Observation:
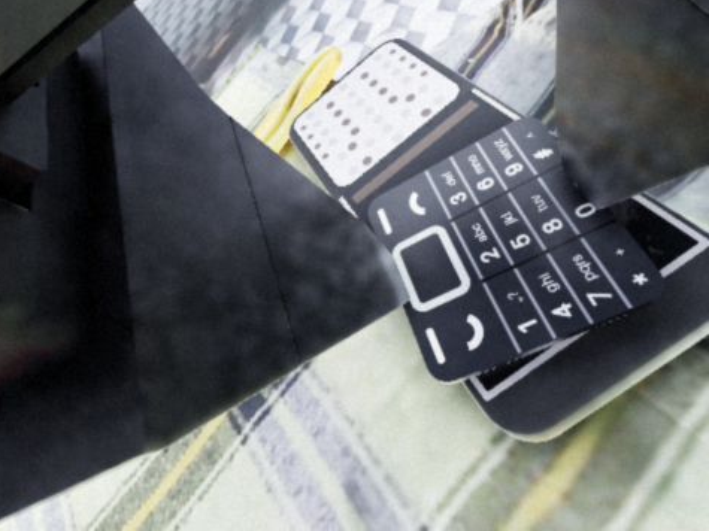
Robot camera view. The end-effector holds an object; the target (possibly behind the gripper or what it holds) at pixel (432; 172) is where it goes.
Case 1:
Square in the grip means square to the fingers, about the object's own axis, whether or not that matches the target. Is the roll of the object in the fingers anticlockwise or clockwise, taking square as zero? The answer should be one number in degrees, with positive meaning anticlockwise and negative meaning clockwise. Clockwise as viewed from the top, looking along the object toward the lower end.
-1

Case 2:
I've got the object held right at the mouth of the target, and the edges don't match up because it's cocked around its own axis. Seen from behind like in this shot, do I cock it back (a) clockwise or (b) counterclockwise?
b

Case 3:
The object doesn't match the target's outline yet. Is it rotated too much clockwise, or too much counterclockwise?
It's rotated too much clockwise.

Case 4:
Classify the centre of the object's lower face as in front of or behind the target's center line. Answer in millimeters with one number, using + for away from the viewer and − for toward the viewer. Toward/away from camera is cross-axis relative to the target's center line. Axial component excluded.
-28

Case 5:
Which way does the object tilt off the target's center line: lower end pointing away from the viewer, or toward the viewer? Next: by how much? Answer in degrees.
5° away

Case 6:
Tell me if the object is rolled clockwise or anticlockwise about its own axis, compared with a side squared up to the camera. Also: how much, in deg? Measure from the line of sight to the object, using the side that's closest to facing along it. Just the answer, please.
2° anticlockwise
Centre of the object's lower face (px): (490, 244)
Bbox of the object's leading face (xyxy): [368, 118, 673, 391]
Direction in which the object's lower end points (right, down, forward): [0.48, 0.41, 0.78]
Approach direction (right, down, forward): [0.51, 0.47, 0.73]
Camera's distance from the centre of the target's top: 11.8 cm
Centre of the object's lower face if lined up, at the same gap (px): (428, 165)
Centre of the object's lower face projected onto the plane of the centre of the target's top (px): (493, 250)
